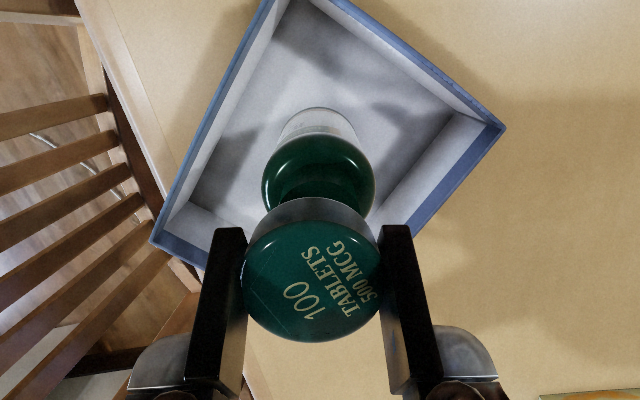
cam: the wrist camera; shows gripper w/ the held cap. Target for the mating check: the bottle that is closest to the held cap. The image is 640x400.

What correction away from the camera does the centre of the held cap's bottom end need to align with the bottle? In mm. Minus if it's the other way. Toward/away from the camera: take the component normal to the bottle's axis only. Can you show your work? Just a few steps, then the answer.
Leading end at [312, 254], bottle at [318, 220]
Gap along the axis ≈ 19.0 mm
Pushed straight on, it lands at [313, 224]
Its miss has a component of 4.4 px farther from the camera
Scale that way ≈ 2.39 px/mm
Offset = 4.4 / 2.39 = 1.8 mm
=> -1.8
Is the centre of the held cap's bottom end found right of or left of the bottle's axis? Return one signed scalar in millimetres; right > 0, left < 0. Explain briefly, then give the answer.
Leading end at [312, 254], bottle at [318, 220]
Gap along the axis ≈ 19.0 mm
Pushed straight on, it lands at [313, 224]
Its miss has a component of 5.0 px left
Scale that way ≈ 2.72 px/mm
Offset = 5.0 / 2.72 = 1.8 mm
=> -1.8
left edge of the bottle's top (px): [276, 219]
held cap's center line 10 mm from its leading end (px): [312, 273]
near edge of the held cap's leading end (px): [313, 195]
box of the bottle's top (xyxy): [276, 180, 360, 255]
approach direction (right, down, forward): [-0.01, -0.42, 0.91]
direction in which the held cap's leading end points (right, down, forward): [-0.02, -0.39, 0.92]
